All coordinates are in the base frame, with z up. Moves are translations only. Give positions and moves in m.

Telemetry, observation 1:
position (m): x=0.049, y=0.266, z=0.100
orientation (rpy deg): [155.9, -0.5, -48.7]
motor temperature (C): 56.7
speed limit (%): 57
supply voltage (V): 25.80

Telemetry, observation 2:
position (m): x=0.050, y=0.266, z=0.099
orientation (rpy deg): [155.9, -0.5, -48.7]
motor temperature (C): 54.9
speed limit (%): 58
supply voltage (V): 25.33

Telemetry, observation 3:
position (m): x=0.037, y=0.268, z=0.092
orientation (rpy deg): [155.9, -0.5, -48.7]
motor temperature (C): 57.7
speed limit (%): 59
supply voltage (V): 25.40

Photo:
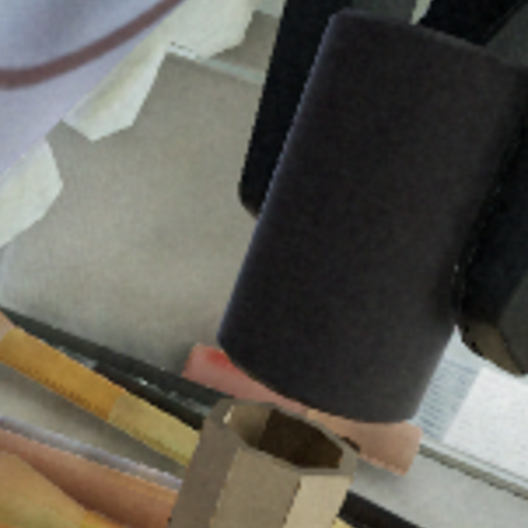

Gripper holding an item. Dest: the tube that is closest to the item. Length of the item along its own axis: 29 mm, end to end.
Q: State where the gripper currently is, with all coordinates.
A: x=0.037, y=0.268, z=0.092
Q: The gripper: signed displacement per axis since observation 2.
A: x=-0.013, y=0.002, z=-0.007
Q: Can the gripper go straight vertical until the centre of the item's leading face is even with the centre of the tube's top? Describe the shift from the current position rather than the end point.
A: x=0.000, y=0.000, z=-0.005
